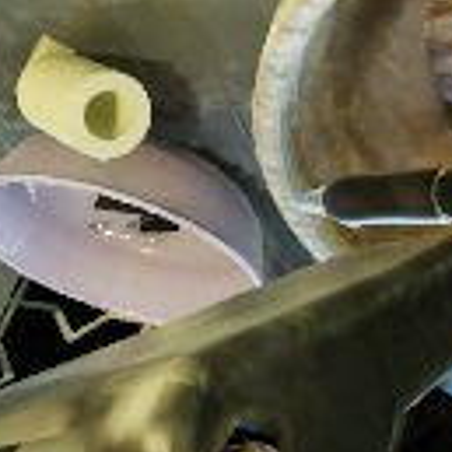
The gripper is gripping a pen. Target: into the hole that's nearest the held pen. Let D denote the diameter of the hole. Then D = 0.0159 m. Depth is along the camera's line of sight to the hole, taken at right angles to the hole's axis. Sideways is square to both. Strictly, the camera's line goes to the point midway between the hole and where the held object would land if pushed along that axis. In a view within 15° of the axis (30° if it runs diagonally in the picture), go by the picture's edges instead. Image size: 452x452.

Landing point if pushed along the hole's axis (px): (108, 116)
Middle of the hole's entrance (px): (109, 115)
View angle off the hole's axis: 26°
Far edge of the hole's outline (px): (131, 125)
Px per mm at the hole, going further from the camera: 3.1
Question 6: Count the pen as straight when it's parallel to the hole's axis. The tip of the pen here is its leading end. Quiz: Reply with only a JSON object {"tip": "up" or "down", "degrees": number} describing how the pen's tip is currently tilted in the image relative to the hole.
{"tip": "down", "degrees": 18}
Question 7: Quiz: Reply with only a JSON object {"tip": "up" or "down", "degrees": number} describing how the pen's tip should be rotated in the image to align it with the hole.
{"tip": "up", "degrees": 18}
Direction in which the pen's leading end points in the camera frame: [-0.76, 0.04, 0.65]
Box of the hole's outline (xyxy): [83, 90, 134, 140]
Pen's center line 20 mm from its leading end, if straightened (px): (346, 227)
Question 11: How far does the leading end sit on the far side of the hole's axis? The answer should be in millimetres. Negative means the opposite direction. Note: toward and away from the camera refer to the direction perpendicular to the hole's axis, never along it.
-0.2
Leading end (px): (293, 202)
